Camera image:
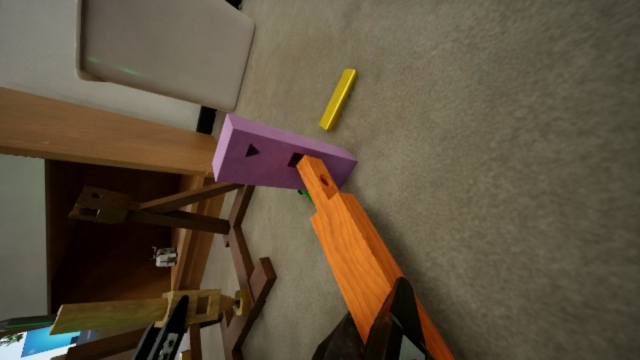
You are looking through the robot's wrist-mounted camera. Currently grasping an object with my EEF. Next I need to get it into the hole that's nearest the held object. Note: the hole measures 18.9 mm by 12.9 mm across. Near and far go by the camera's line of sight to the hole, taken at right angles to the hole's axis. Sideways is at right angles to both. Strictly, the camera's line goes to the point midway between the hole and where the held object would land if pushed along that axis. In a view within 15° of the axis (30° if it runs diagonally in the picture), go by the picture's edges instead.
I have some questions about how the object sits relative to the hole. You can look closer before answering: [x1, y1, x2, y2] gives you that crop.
[250, 120, 370, 240]
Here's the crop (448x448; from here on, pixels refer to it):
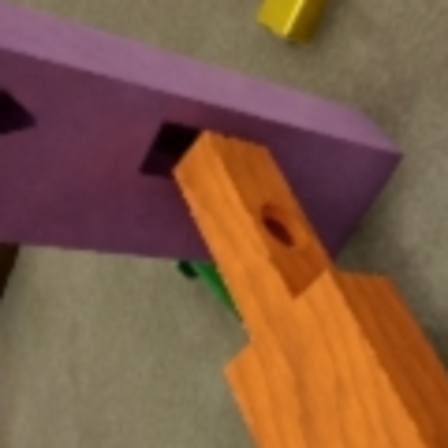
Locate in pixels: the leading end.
(220, 158)
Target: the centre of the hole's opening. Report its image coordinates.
(188, 155)
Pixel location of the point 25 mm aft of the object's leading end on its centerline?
(267, 249)
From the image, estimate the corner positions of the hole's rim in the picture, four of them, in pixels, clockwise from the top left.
(163, 120), (237, 138), (211, 186), (137, 172)
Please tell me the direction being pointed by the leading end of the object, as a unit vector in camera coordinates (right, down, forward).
[-0.40, -0.76, 0.52]
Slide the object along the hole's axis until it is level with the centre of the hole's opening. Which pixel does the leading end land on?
(213, 149)
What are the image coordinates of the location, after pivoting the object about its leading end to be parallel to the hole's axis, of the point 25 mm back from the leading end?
(274, 231)
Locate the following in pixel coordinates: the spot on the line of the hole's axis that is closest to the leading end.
(194, 163)
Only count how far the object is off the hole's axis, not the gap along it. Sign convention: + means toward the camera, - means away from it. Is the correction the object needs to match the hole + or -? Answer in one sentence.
The correction is +.
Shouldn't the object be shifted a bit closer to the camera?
Yes
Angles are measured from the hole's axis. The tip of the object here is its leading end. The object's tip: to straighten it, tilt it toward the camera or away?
Away, by 9°.
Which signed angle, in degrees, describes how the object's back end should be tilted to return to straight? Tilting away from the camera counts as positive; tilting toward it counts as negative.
-9°
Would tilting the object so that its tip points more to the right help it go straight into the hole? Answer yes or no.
no
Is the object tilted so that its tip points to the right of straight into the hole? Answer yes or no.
yes
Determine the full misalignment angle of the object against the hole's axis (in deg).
12°
